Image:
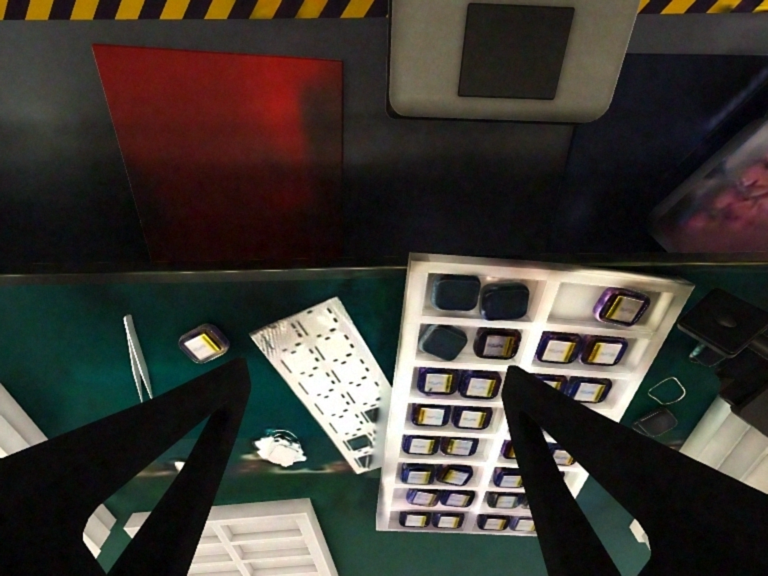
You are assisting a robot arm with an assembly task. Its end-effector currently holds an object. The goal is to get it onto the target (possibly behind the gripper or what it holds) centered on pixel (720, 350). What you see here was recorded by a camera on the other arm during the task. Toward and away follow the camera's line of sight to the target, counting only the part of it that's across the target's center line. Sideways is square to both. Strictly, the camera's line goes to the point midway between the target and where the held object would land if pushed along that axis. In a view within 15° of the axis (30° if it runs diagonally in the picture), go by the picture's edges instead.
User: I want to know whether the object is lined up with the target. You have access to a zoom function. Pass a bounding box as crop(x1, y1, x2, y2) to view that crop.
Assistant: crop(648, 310, 768, 430)
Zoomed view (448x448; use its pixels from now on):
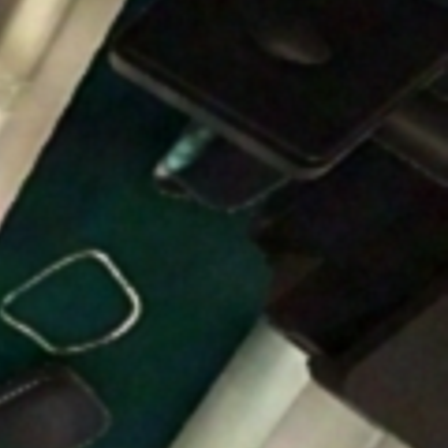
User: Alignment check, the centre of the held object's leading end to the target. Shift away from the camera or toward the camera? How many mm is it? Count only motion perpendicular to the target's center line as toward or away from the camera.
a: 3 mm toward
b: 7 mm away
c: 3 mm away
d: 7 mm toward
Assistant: b
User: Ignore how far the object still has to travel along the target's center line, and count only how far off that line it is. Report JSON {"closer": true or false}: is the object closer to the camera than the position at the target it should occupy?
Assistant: {"closer": true}
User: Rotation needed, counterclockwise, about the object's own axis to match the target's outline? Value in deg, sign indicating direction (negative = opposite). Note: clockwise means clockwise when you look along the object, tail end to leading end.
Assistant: 0
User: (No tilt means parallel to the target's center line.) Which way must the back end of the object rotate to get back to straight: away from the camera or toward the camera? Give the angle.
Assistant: Away from the camera, 7°
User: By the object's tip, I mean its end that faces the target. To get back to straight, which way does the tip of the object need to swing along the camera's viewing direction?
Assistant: Toward the camera
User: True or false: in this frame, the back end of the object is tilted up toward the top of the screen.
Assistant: True
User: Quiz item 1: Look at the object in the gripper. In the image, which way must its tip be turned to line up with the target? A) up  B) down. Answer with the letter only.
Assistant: A
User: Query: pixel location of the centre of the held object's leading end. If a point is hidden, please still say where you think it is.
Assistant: (345, 207)
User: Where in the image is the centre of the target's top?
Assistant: (269, 149)
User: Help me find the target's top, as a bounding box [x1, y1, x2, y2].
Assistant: [172, 73, 367, 220]
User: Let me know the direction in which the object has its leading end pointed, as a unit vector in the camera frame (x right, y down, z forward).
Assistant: [0.03, -0.29, 0.96]
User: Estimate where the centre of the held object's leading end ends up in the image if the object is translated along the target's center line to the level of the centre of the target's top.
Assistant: (251, 144)
